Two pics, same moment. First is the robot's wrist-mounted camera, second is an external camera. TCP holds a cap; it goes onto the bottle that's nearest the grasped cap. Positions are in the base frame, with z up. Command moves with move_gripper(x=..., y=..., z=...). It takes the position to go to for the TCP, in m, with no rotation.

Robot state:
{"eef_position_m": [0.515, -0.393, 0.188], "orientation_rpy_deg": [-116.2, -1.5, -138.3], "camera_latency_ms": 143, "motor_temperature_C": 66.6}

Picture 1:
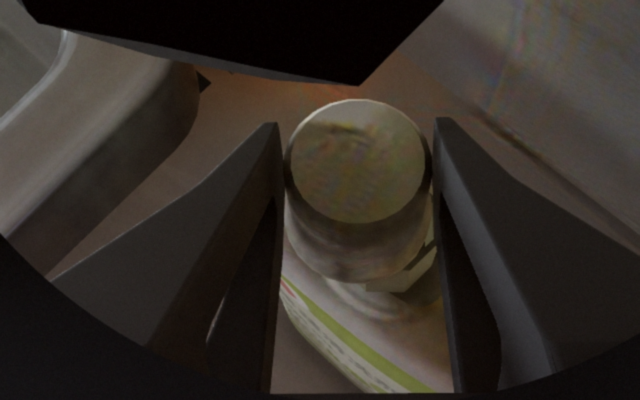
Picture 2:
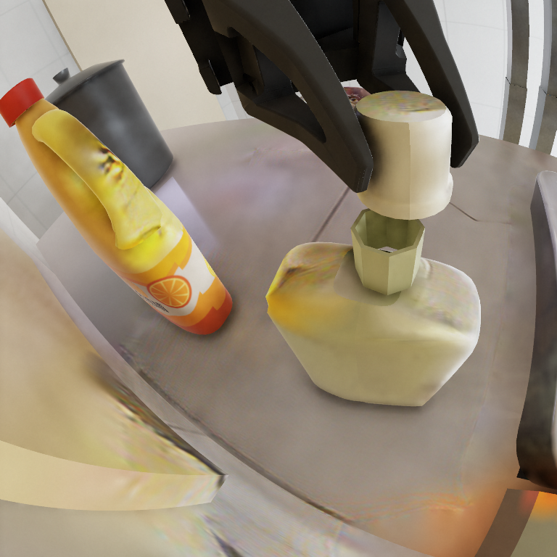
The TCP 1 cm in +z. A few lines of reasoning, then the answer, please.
Now at [0.515, -0.393, 0.188]
Move by [0.000, 0.000, 0.010]
x: 0.515 + 0.000 = 0.515
y: -0.393 + 0.000 = -0.393
z: 0.188 + 0.010 = 0.198
Answer: move_gripper(x=0.515, y=-0.393, z=0.198)
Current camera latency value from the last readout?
143 ms
